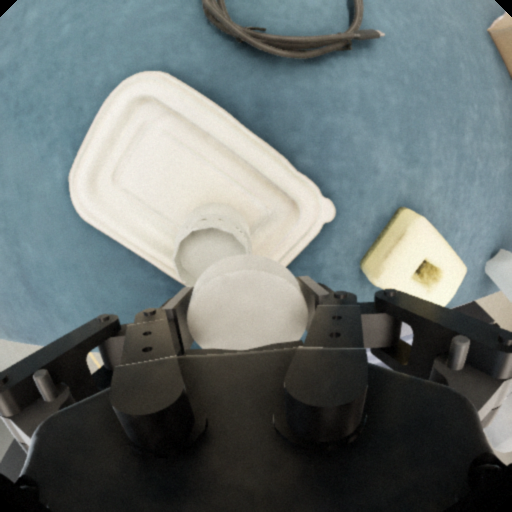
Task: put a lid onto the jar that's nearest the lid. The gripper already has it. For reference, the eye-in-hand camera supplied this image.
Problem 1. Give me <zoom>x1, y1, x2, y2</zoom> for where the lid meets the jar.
<zoom>110, 190, 360, 440</zoom>
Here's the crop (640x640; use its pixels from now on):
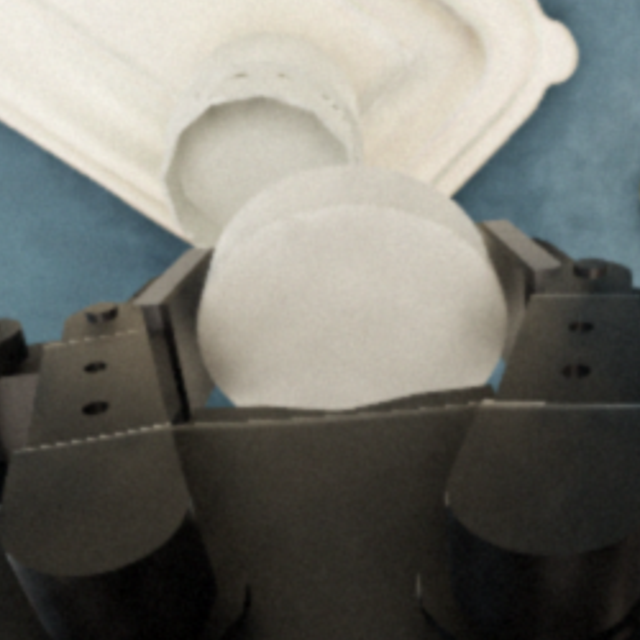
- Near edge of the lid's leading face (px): [361, 163]

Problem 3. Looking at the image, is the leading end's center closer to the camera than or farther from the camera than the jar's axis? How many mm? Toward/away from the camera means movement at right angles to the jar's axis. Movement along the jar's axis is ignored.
4 mm farther

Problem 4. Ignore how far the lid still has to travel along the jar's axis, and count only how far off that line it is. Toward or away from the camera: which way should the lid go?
Toward the camera

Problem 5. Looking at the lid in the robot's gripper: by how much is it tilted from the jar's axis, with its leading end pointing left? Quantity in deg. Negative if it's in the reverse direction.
-1.3
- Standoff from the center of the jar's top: 33 mm
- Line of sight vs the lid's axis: 36.4°
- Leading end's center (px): [350, 291]
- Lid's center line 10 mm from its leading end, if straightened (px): [353, 326]
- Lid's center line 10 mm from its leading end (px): [352, 324]
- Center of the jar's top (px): [258, 186]
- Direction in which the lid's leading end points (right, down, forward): [-0.06, -0.42, 0.90]

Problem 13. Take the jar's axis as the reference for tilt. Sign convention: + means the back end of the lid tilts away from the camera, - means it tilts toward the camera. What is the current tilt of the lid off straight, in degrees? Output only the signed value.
-2.3

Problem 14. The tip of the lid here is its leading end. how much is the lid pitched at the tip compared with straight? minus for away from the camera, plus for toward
-2.3°

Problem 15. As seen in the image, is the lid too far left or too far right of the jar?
Too far right

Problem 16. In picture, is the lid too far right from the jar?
Yes
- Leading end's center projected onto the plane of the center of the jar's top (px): [343, 204]
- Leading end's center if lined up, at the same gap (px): [245, 271]
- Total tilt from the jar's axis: 2.7°
